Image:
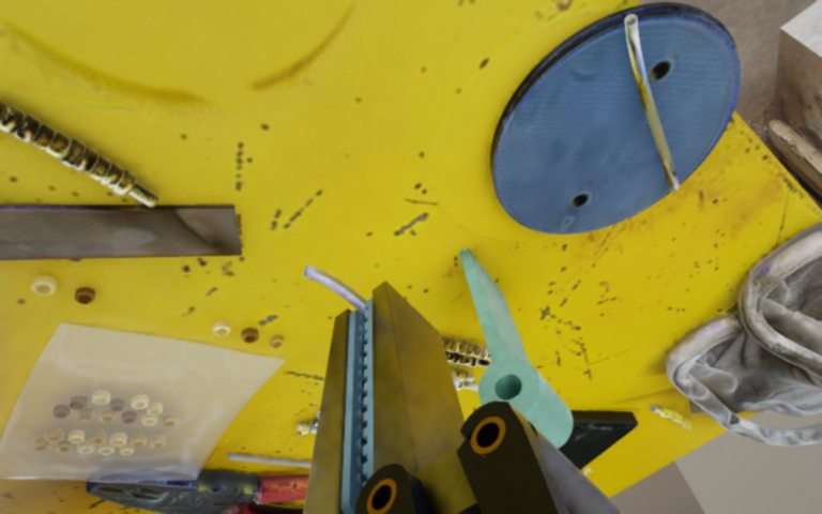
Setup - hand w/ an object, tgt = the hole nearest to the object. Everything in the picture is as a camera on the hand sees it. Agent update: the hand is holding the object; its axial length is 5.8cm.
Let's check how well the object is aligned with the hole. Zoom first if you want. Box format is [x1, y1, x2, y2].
[420, 330, 560, 470]
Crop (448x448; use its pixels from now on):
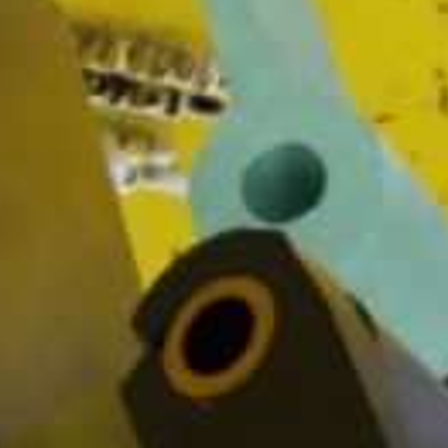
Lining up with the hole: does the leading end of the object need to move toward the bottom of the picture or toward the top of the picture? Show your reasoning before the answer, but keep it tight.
Leading end at (120, 176), hole at (283, 183)
Gap along the axis ≈ 25.0 mm
Pushed straight in, it lands at (221, 260)
Its miss has a component of 66.1 px toward the bottom of the picture
Scale that way ≈ 9.59 px/mm
Offset = 66.1 / 9.59 = 6.9 mm
Answer: up
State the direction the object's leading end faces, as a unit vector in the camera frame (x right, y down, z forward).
[0.67, 0.61, 0.43]
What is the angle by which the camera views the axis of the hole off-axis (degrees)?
28
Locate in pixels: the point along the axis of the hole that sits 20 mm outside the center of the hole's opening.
(210, 111)
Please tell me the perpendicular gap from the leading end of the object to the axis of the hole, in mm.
10.0
